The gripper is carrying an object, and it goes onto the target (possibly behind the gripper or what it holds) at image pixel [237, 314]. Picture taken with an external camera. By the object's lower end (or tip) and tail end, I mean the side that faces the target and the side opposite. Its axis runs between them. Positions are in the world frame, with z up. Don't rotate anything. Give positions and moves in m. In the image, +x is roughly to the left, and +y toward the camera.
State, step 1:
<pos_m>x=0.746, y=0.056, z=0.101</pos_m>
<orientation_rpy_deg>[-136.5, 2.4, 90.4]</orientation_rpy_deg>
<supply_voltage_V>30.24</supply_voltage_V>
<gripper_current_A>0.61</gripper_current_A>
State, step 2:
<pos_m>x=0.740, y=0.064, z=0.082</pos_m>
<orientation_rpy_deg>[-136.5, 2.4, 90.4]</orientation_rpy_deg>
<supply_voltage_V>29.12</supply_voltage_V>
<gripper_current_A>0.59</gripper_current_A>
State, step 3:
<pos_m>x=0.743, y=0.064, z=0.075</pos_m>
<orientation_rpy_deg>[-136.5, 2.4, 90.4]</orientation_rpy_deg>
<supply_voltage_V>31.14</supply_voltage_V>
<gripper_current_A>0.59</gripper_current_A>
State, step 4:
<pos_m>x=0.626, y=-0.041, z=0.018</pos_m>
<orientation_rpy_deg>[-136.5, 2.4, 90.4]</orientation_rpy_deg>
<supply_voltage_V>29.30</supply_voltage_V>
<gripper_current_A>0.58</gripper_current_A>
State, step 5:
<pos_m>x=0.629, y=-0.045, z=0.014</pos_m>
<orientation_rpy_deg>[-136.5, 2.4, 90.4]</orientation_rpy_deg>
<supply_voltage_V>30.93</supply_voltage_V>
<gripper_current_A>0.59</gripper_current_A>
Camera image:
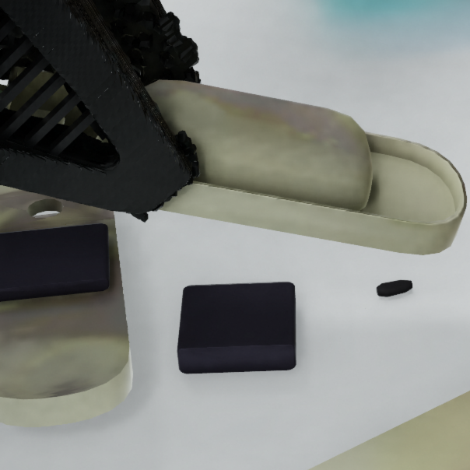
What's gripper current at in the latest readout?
0.59 A

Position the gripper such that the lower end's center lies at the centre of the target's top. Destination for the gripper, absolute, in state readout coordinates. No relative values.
x=0.627, y=-0.053, z=-0.028

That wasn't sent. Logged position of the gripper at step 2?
x=0.740, y=0.064, z=0.082

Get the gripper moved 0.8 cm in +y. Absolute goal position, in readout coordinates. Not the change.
x=0.629, y=-0.037, z=0.014
